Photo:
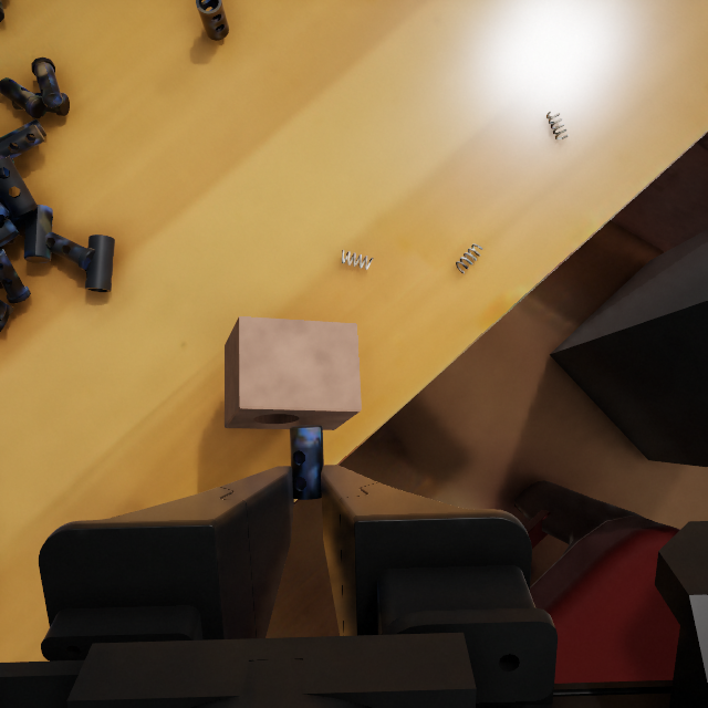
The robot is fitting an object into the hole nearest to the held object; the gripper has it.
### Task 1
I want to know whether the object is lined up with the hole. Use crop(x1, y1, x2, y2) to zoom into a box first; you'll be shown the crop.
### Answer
crop(200, 350, 390, 540)
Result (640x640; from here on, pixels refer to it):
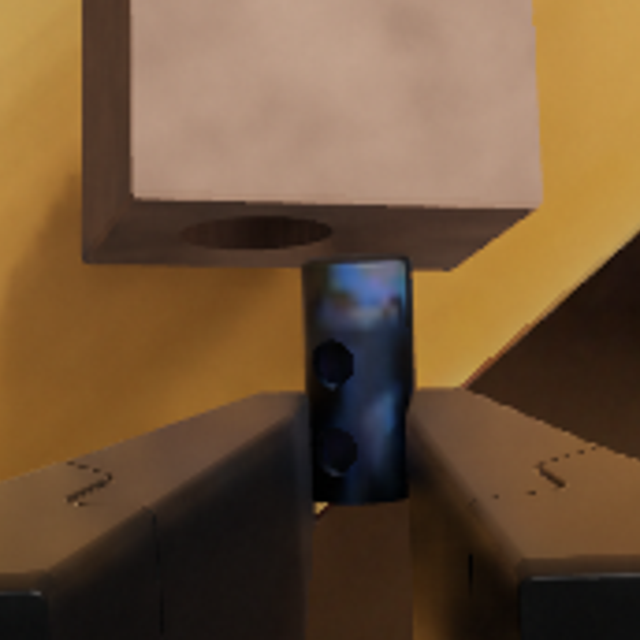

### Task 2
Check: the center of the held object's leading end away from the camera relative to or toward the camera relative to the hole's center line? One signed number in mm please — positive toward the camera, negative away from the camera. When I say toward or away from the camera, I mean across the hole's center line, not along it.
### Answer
1

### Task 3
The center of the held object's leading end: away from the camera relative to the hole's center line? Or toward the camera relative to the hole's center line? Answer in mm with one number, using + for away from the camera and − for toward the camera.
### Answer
-1

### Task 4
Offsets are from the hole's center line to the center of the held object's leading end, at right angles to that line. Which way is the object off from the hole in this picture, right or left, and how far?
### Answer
Right, 8 mm

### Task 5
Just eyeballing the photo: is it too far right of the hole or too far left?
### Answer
It's too far right.

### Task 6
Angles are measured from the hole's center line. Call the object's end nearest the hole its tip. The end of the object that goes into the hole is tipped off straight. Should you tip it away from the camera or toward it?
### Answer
away

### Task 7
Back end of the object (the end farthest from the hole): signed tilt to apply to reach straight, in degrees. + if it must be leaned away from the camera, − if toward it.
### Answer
-16.9°

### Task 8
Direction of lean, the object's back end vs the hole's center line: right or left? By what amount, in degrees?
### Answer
0.5° right

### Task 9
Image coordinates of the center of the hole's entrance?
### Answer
(255, 233)

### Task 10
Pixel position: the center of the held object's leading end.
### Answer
(356, 257)

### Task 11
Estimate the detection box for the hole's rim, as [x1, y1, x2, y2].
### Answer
[178, 216, 332, 250]

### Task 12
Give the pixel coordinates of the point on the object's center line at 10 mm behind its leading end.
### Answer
(360, 389)

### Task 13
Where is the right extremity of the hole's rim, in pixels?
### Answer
(333, 231)

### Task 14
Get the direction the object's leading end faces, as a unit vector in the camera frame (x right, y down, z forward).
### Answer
[-0.03, -1.00, 0.00]

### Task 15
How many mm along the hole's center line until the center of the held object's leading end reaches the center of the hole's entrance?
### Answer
2 mm

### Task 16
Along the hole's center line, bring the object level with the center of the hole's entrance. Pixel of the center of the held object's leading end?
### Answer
(355, 228)

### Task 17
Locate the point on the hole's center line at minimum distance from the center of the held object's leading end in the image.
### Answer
(256, 263)

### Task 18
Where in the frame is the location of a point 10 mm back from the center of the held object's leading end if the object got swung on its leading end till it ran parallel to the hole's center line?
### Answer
(360, 388)
